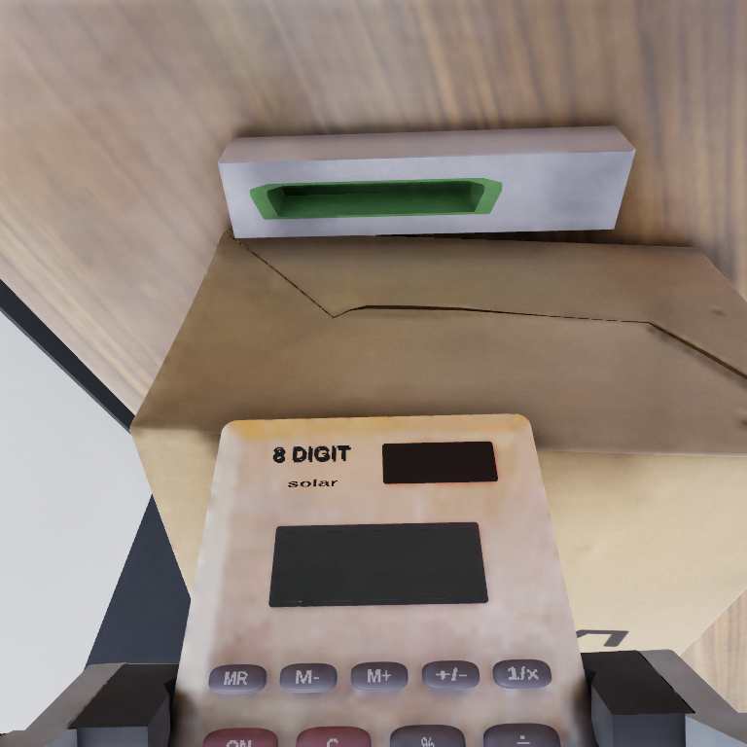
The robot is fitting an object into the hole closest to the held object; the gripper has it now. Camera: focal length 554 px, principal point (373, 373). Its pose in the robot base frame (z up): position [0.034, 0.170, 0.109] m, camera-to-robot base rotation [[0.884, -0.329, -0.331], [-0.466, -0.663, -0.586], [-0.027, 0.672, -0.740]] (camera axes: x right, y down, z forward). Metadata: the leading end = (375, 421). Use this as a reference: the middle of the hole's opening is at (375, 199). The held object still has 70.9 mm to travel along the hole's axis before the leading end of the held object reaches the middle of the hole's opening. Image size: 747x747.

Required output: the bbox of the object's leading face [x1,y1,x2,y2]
[227, 411, 526, 432]
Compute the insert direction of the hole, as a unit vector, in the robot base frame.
[0.00, 0.00, -1.00]
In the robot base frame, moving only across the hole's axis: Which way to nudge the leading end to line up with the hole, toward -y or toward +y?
+y
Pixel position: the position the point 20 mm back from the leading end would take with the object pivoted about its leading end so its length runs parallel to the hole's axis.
(372, 515)
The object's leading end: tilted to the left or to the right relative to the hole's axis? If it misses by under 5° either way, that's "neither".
neither
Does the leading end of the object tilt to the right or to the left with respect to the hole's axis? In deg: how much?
3° left
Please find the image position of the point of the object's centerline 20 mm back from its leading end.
(377, 526)
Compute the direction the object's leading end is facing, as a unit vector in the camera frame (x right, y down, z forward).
[-0.01, -0.79, 0.61]
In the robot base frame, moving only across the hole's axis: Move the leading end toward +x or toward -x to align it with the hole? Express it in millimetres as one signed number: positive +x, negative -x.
3.1
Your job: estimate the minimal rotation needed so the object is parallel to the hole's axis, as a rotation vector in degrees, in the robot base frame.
[-10, 3, 0]
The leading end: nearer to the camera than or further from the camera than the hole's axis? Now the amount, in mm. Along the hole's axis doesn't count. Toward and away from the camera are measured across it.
10.0 mm further
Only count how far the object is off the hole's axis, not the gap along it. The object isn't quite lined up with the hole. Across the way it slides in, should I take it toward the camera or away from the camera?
toward
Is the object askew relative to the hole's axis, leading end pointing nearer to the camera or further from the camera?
Nearer
